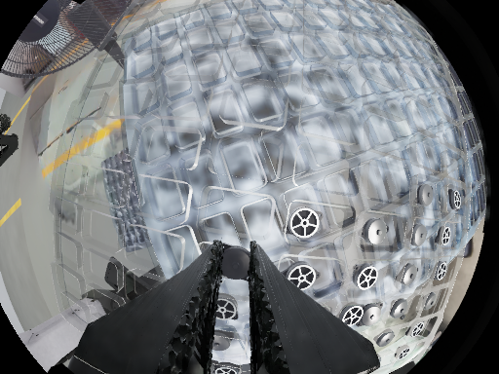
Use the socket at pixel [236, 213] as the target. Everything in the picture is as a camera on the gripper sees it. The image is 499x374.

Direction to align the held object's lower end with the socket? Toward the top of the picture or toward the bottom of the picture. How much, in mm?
27 mm up
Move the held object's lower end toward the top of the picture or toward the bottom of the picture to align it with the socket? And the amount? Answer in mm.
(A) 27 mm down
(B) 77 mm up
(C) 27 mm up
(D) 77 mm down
C
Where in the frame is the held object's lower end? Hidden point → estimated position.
[235, 261]
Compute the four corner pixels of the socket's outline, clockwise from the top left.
[203, 183], [277, 195], [269, 242], [196, 229]
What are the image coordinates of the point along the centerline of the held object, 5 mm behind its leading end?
[235, 264]
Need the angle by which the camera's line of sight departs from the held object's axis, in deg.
17
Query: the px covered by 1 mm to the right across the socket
1.8
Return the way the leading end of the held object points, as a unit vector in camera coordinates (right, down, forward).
[-0.05, 0.09, 0.99]
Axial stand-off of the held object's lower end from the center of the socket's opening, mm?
Unclear when looking along the axis: about 0 to 4 mm. A look from the side would help.
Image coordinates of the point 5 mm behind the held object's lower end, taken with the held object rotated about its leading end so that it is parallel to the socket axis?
[235, 264]
